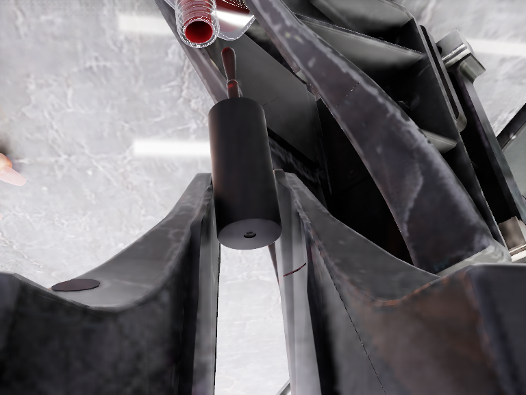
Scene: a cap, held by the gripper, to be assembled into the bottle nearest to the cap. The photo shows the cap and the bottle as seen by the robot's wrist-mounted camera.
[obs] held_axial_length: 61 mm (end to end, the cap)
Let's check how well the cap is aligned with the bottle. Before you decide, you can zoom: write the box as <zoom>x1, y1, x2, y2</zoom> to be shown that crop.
<zoom>160, 0, 290, 130</zoom>
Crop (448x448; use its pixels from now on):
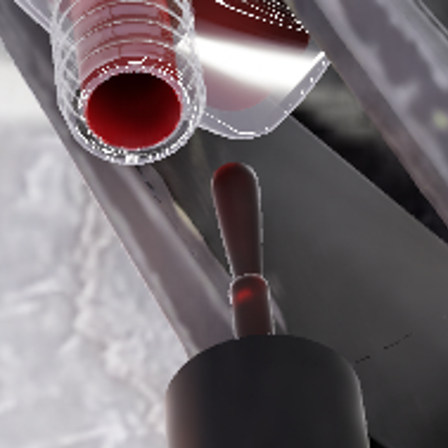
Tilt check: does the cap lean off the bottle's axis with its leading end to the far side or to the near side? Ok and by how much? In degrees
1° to the near side
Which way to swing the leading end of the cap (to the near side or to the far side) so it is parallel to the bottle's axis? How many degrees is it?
1° to the far side
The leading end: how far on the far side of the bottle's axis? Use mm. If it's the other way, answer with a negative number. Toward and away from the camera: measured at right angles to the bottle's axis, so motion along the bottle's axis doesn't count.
7.2
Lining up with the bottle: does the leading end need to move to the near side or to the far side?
Near side
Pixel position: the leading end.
(233, 175)
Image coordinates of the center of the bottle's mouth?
(133, 111)
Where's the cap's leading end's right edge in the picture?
(257, 172)
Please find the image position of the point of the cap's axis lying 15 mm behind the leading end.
(249, 306)
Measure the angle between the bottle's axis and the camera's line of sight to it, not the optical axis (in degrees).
39
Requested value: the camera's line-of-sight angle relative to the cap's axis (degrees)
42
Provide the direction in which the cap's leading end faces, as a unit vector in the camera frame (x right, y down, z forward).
[-0.11, -0.84, 0.54]
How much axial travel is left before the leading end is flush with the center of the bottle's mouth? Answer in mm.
0.4 mm
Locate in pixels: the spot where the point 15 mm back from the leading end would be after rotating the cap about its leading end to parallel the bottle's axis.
(251, 303)
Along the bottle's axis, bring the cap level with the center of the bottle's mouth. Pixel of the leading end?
(233, 172)
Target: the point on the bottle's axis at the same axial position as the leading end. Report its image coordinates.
(133, 114)
